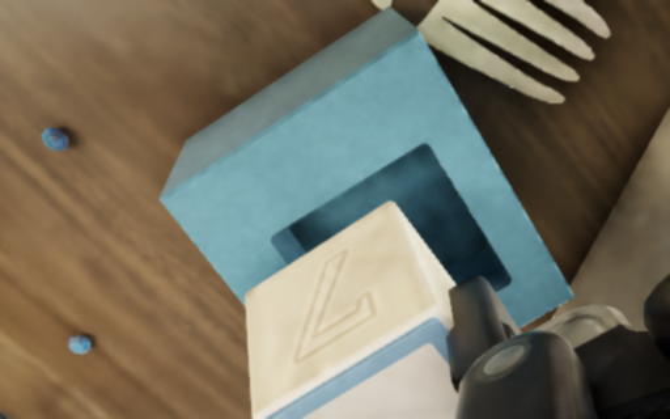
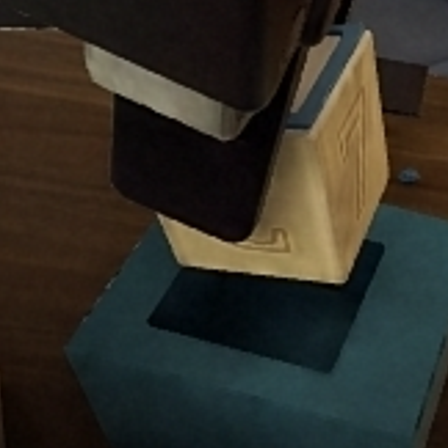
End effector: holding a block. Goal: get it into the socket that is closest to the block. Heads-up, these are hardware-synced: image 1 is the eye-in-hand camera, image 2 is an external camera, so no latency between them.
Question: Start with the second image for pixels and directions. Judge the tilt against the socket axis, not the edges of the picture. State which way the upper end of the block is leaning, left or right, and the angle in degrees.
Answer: Left, 9 degrees
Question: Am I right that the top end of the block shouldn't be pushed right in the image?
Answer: No
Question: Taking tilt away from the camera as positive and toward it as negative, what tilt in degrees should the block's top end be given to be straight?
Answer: -4°
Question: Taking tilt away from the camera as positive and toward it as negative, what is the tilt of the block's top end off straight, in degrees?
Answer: +4°
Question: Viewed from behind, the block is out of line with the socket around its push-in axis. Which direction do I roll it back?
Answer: Clockwise
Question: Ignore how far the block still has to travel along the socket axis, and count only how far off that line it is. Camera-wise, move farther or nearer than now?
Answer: Nearer
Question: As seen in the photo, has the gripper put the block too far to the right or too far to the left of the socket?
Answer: It has put it too far to the right.
